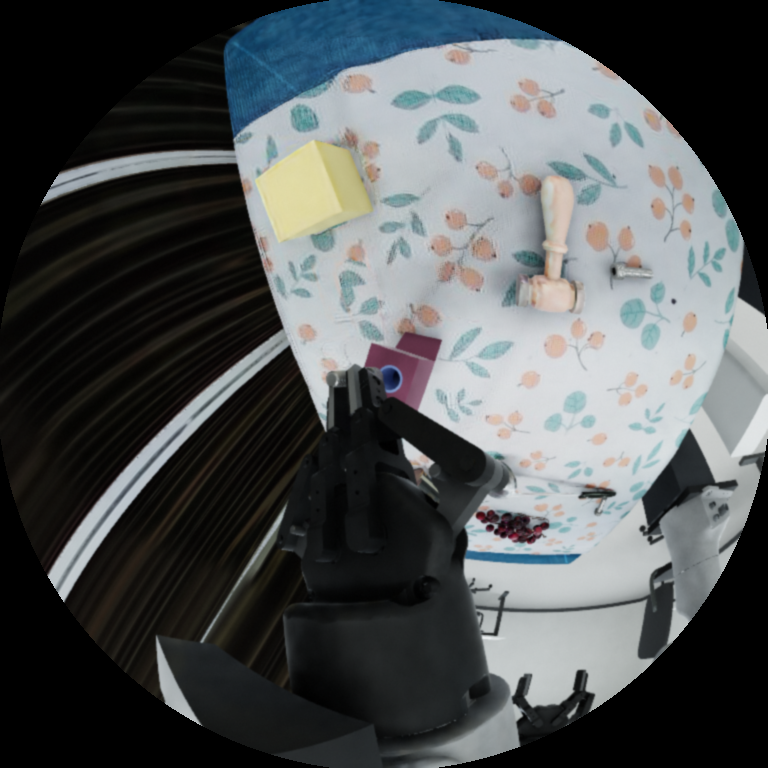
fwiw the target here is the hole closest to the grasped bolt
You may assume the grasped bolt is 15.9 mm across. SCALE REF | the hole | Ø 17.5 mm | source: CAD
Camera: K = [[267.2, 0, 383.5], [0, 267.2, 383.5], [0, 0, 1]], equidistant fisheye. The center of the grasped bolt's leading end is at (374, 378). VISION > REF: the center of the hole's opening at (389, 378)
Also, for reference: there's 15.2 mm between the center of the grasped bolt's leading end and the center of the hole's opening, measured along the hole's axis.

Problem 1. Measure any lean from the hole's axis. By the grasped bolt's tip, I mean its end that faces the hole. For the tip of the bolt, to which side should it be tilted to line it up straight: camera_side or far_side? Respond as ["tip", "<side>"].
["tip", "far_side"]
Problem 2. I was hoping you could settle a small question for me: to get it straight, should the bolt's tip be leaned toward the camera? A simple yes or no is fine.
No
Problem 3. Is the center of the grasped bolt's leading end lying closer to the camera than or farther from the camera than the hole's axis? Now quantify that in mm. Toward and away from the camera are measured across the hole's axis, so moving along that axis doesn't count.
5 mm farther
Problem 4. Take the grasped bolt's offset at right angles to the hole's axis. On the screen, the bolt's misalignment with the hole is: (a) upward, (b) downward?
(a) upward
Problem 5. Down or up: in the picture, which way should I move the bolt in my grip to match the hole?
down
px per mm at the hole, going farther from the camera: 1.2
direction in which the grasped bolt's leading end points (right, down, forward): [0.48, -0.03, 0.88]
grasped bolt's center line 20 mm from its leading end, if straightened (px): (361, 379)
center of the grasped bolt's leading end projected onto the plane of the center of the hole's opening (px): (382, 377)
